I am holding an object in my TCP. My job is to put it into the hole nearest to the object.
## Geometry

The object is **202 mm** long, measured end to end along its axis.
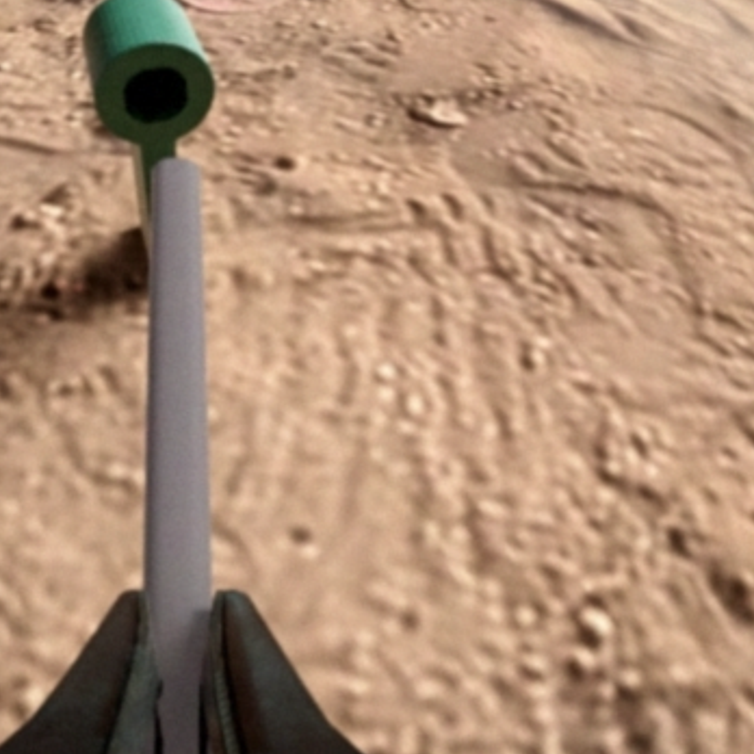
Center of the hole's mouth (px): [155, 95]
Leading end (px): [176, 176]
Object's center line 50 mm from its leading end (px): [177, 393]
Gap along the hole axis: 39 mm
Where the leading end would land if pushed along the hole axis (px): [145, 81]
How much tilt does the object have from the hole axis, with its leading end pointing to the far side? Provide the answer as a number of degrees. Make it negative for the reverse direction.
-2.6
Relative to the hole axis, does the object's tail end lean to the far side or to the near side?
Far side
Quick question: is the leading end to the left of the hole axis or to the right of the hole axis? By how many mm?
Left, 1 mm
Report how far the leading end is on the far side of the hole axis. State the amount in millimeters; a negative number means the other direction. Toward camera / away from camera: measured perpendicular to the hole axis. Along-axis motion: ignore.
-5
